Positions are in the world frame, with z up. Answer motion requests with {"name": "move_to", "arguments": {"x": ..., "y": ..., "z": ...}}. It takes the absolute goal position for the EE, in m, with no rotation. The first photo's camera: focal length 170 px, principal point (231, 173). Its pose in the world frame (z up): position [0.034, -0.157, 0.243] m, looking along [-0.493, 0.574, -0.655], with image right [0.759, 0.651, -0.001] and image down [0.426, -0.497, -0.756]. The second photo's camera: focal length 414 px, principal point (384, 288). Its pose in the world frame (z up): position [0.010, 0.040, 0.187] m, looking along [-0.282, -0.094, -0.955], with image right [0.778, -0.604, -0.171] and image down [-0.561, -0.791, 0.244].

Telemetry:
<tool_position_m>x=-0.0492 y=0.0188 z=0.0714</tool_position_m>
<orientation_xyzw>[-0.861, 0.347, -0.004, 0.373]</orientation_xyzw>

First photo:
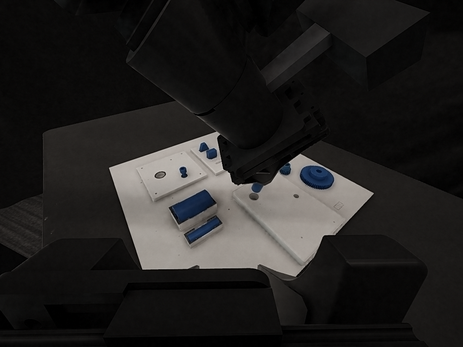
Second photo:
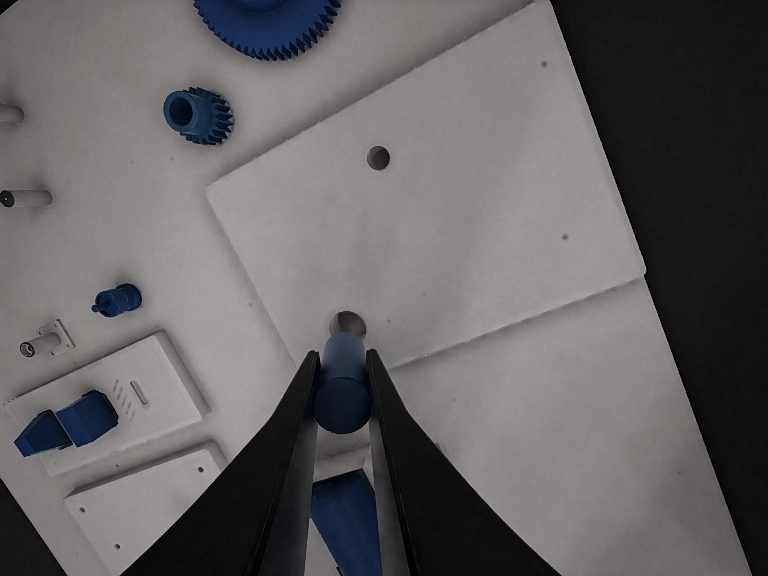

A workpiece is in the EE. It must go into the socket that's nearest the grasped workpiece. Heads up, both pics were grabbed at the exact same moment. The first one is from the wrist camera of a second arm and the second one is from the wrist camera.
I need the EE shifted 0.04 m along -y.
{"name": "move_to", "arguments": {"x": -0.0492, "y": -0.0212, "z": 0.0714}}
